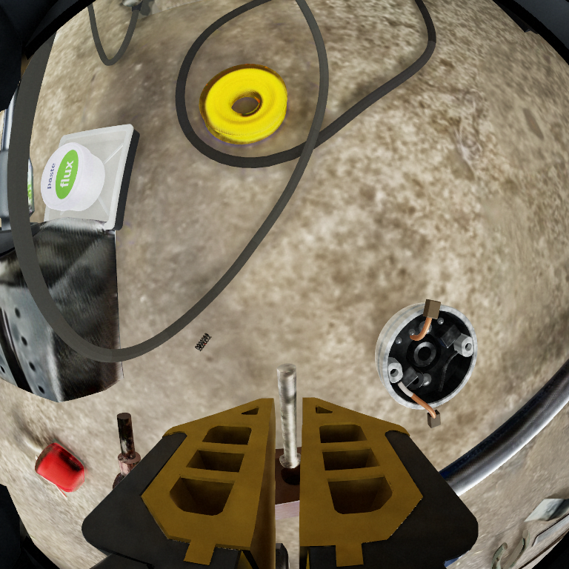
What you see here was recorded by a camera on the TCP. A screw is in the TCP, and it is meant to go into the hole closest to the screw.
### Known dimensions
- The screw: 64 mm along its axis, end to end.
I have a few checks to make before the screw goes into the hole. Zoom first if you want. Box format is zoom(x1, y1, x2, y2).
zoom(260, 410, 360, 510)
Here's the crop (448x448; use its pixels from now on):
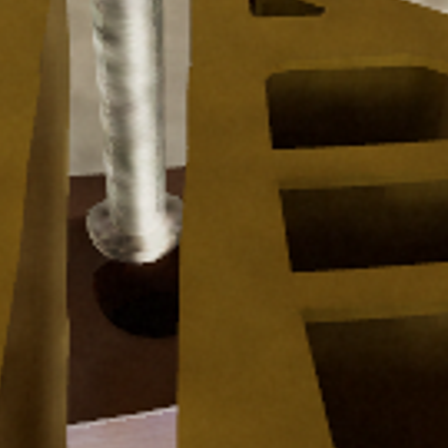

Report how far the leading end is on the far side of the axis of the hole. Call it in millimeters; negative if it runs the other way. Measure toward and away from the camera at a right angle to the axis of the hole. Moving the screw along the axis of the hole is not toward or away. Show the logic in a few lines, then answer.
Leading end at (139, 232), hole at (159, 290)
Gap along the axis ≈ 3.3 mm
Pushed straight in, it lands at (140, 243)
Its miss has a component of 48.3 px away from the camera
Scale that way ≈ 8.89 px/mm
Offset = 48.3 / 8.89 = 5.4 mm
Answer: 5.4

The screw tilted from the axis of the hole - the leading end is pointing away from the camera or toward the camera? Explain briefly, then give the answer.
Leading end at (139, 232)
30 mm back along its center line: (132, 88)
If it were straight, that would be at (124, 98)
The difference has a component of 8.8 px away from the camera
At about 10.62 px/mm, that's 8.8 / 10.62 = 0.8 mm
Its back end leans asin(0.8 / 30) = 2° that way, so its leading end points toward the camera
Answer: Toward

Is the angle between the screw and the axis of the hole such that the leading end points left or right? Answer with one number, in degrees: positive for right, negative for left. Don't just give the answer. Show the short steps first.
Leading end at (139, 232)
30 mm back along its center line: (132, 88)
If it were straight, that would be at (124, 98)
The difference has a component of 8.4 px right
At about 12.55 px/mm, that's 8.4 / 12.55 = 0.7 mm
Its back end leans asin(0.7 / 30) = 1° that way, so its leading end points left
Answer: -1

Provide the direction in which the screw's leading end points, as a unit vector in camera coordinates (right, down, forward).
[0.04, 0.85, 0.52]

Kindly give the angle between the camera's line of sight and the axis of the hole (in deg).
19°
